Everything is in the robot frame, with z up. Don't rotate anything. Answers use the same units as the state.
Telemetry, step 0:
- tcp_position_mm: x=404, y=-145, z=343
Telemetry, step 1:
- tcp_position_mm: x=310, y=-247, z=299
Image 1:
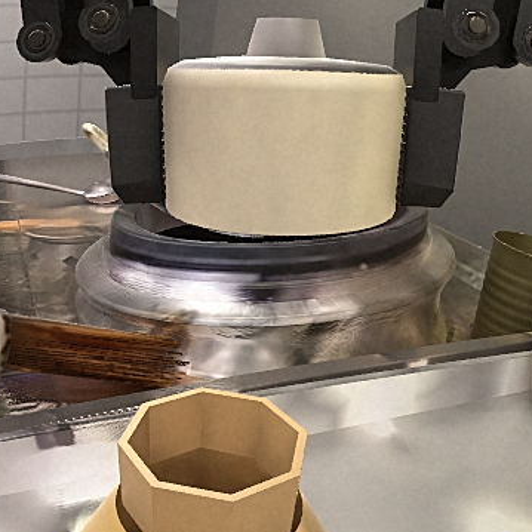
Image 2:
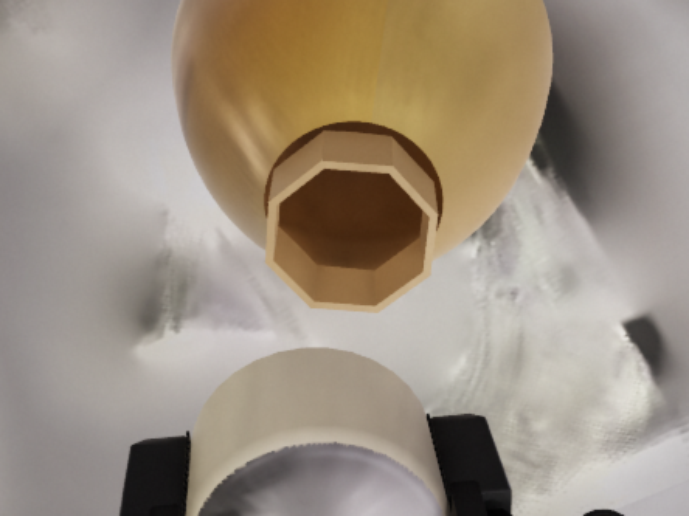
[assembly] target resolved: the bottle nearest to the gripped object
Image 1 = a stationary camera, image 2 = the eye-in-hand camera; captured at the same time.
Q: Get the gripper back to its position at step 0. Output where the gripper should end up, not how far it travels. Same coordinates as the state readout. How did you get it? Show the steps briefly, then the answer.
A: Now at x=310, y=-247, z=299
Move by x=94, y=102, z=44
x: 310 + 94 = 404
y: -247 + 102 = -145
z: 299 + 44 = 343
Final answer: x=404, y=-145, z=343

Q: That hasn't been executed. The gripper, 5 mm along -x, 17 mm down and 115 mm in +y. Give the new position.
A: x=305, y=-132, z=282

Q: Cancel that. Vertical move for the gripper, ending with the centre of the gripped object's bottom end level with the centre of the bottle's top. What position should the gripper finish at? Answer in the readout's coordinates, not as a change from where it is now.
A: x=310, y=-247, z=265
